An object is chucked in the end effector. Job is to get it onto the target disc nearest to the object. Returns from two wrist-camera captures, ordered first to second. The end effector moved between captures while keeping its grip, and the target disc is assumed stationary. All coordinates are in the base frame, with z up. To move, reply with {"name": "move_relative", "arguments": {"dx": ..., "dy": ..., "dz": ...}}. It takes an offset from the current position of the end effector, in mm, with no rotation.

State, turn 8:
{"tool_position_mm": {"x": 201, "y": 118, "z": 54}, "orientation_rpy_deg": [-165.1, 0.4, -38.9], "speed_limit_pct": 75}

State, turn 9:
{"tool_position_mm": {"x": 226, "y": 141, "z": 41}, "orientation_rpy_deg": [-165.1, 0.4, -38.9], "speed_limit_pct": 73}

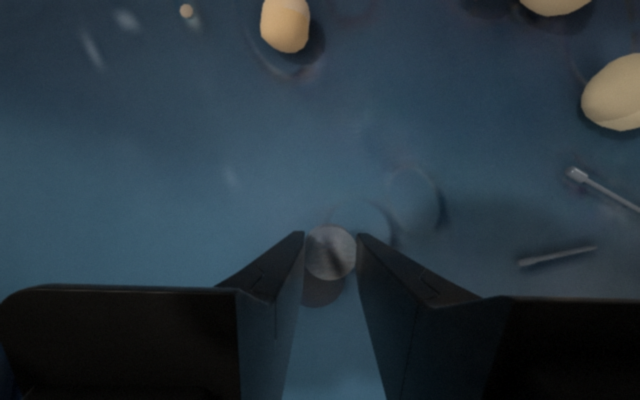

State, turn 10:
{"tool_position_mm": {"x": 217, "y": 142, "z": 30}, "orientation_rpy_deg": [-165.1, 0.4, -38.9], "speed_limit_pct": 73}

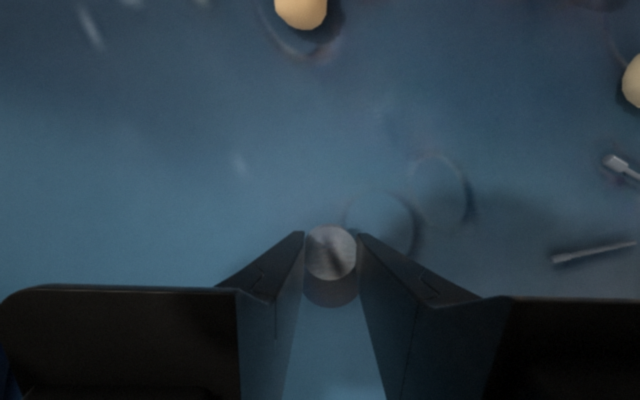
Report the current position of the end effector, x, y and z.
{"x": 217, "y": 142, "z": 30}
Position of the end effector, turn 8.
{"x": 201, "y": 118, "z": 54}
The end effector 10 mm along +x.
{"name": "move_relative", "arguments": {"dx": 10, "dy": 0, "dz": 0}}
